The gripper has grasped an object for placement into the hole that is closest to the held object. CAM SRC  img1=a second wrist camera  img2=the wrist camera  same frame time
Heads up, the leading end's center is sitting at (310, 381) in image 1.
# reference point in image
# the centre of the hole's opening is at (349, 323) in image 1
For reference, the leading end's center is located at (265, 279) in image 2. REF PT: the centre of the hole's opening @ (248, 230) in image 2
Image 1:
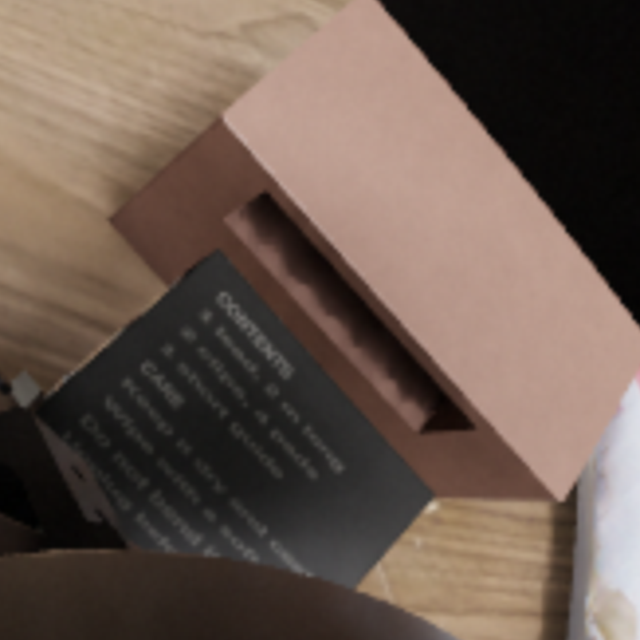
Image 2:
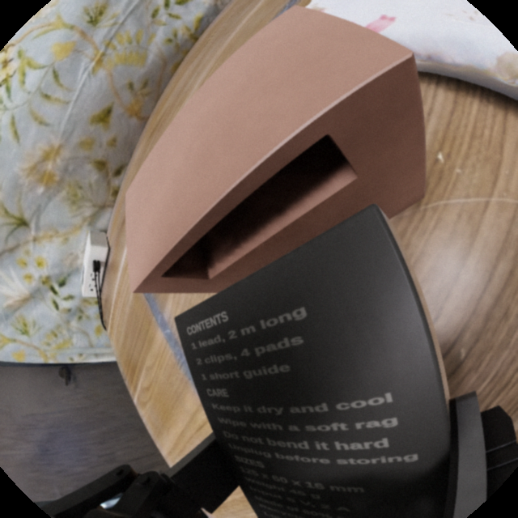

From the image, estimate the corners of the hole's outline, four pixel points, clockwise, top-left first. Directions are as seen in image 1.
(222, 218), (266, 190), (478, 429), (417, 433)

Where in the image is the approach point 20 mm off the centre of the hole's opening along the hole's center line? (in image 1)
(294, 387)

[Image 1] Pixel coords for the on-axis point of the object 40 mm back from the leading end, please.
(177, 513)

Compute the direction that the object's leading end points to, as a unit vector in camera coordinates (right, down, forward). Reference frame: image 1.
[0.67, -0.58, 0.46]

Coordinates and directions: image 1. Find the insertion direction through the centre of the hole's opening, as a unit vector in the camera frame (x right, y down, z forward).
[0.61, -0.60, 0.51]

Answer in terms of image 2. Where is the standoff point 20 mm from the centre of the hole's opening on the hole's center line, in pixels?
(270, 290)

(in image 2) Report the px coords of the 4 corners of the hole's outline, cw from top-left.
(160, 277), (328, 133), (359, 177), (210, 279)

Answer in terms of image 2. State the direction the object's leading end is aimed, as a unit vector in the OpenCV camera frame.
[-0.32, -0.91, 0.28]

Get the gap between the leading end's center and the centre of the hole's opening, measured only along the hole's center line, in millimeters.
17 mm

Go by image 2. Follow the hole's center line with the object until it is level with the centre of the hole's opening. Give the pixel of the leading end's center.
(246, 226)

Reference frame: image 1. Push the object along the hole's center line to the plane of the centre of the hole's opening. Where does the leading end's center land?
(356, 326)

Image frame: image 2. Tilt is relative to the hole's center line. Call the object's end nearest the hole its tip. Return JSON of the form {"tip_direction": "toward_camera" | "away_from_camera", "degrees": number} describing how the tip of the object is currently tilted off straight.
{"tip_direction": "toward_camera", "degrees": 5}

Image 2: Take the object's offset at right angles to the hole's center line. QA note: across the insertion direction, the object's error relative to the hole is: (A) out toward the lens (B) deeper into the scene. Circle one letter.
A

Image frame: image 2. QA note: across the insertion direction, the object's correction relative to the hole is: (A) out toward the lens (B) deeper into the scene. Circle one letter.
B

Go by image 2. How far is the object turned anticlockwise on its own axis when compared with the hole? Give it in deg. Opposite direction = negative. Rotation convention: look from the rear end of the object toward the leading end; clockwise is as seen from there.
3

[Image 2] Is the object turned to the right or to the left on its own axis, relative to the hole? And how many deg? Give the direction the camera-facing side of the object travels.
Left, 3°

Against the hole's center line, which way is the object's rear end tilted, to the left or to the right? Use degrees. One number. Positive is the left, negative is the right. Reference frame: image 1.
4

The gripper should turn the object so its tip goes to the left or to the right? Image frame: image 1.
So the tip goes to the left.

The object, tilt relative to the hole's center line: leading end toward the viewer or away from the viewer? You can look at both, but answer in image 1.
Toward
